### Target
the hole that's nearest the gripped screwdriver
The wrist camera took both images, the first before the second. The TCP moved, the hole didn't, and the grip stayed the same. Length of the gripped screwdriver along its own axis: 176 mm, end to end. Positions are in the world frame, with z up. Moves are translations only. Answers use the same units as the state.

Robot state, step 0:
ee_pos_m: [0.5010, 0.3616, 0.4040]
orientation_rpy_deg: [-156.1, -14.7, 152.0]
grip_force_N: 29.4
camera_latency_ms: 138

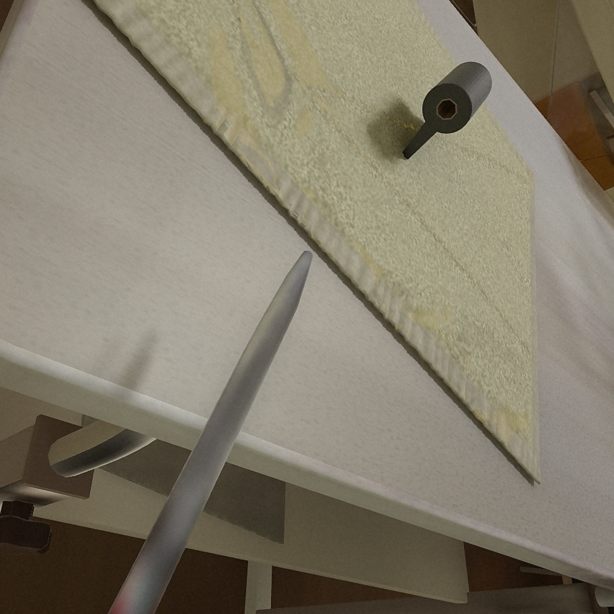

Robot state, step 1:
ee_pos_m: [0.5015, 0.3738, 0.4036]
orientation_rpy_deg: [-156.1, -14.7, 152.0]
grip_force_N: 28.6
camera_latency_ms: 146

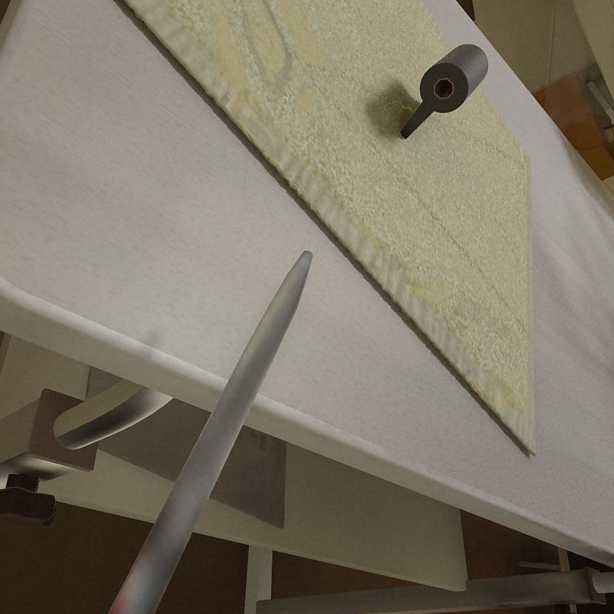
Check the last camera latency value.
146 ms
